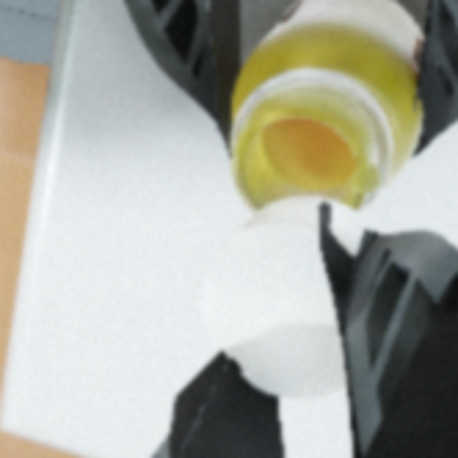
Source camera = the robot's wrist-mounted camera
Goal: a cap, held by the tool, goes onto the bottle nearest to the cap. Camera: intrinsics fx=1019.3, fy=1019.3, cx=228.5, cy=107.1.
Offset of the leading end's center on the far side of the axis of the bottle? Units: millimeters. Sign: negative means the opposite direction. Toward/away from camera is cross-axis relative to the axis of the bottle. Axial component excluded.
+14
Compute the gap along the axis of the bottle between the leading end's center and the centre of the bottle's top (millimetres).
11 mm
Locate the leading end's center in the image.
(312, 280)
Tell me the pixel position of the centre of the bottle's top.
(303, 174)
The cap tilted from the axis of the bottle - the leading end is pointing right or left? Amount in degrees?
Right, 7°
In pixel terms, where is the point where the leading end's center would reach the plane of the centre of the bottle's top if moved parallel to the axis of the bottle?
(320, 255)
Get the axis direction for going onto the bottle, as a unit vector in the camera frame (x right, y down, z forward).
[0.22, -0.29, 0.93]
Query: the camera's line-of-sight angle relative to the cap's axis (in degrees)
23°
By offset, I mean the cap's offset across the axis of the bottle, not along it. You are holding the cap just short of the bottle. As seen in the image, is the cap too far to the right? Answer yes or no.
Yes
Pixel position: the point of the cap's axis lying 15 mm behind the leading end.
(290, 309)
